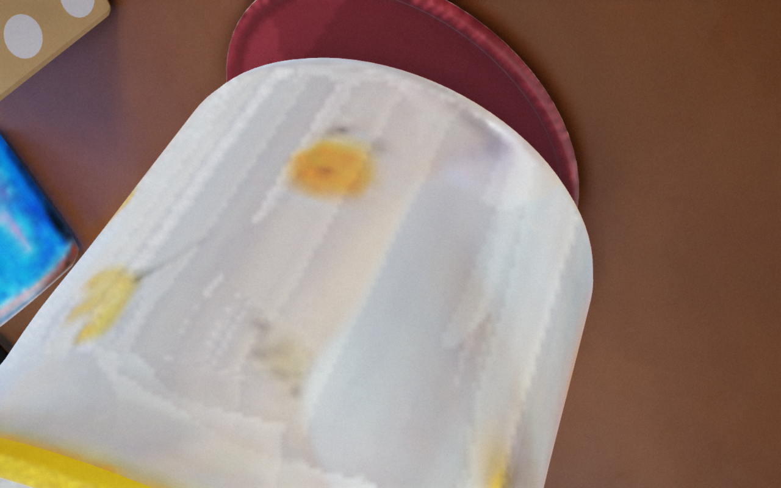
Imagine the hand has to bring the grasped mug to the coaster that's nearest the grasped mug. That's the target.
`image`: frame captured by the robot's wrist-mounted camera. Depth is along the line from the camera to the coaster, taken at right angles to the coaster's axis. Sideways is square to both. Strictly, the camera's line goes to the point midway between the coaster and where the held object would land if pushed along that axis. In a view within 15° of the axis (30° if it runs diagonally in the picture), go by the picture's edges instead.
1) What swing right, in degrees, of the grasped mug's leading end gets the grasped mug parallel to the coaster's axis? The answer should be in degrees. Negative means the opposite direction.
7
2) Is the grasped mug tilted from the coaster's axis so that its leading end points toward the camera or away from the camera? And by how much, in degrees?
away, 4°
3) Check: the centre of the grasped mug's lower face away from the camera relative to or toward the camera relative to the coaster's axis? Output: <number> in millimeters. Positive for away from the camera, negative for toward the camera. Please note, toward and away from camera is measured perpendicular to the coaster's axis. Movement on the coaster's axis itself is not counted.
-5.9
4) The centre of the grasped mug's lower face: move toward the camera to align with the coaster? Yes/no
no
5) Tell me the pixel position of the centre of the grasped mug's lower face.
[384, 224]
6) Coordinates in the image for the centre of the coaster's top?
[387, 156]
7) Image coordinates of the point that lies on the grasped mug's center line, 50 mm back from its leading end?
[287, 425]
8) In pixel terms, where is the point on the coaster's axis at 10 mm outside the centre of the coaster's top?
[366, 183]
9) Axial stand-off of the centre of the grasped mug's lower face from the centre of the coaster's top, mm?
20.3 mm
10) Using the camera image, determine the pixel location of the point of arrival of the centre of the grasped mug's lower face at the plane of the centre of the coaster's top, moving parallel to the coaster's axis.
[427, 165]
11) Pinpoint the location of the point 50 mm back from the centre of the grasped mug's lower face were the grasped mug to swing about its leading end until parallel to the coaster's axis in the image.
[251, 411]
